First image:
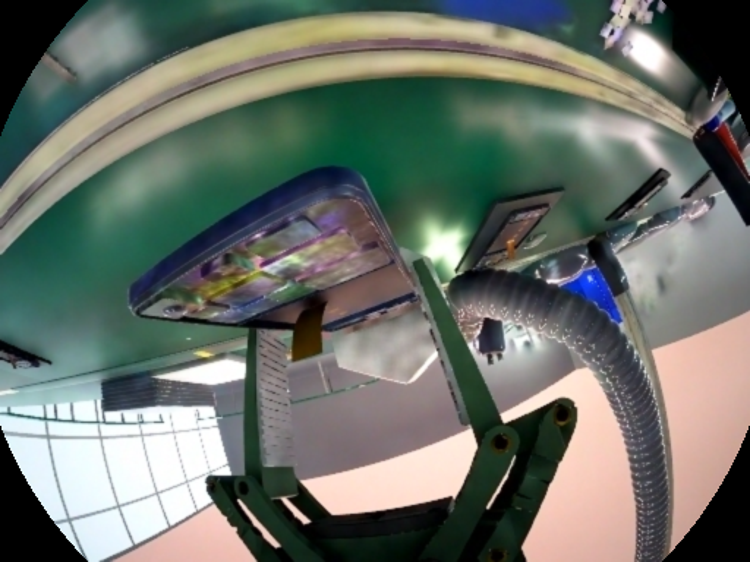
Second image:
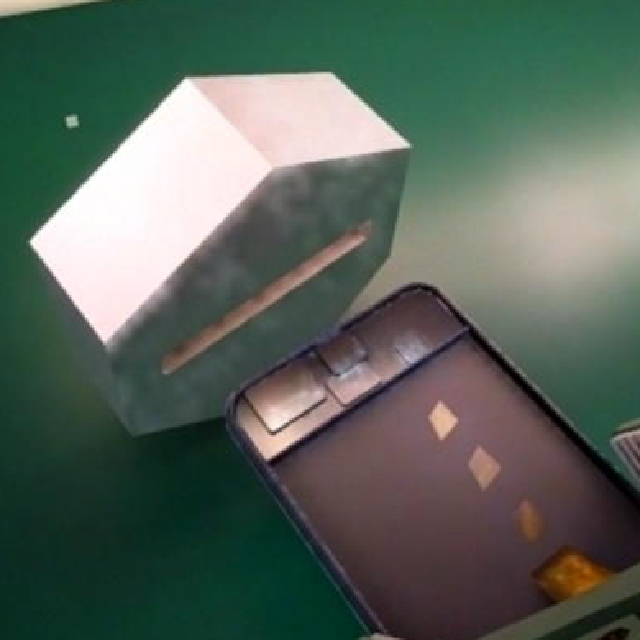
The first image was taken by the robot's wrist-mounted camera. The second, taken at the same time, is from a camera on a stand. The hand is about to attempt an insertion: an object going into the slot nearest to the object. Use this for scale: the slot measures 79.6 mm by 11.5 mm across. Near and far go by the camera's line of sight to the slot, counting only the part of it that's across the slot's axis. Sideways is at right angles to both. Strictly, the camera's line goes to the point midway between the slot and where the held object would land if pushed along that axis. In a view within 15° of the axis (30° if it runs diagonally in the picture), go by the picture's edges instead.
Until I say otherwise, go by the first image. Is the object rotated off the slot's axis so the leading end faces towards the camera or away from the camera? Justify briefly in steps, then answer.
If it were straight, the object would be seen about 21° from end-on
It's seen about 14° from end-on
Its back end leans 21 - 14 = 7° towards the camera, so its leading end points away from the camera
Answer: away

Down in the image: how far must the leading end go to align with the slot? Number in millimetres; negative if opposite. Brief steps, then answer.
Leading end at [373, 312], slot at [383, 313]
Gap along the axis ≈ 21.9 mm
Pushed straight in, it lands at [382, 317]
Its miss has a component of 3.5 px down in the image
Scale that way ≈ 1.19 px/mm
Offset = 3.5 / 1.19 = 2.9 mm
Answer: -2.9

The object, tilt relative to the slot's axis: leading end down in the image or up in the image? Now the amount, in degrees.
up, 2°
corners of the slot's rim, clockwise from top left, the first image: [341, 323], [425, 290], [430, 303], [344, 335]
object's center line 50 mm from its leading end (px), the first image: [355, 306]
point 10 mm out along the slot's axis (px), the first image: [380, 311]
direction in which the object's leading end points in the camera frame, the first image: [0.22, 0.18, 0.96]
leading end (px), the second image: [324, 337]
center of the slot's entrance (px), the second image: [273, 293]
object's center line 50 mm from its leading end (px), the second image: [434, 468]
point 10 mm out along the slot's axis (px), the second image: [293, 316]
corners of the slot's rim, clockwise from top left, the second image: [160, 359], [372, 217], [369, 237], [164, 376]
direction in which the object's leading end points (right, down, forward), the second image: [-0.59, -0.58, 0.56]
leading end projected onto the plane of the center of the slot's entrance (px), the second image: [278, 286]
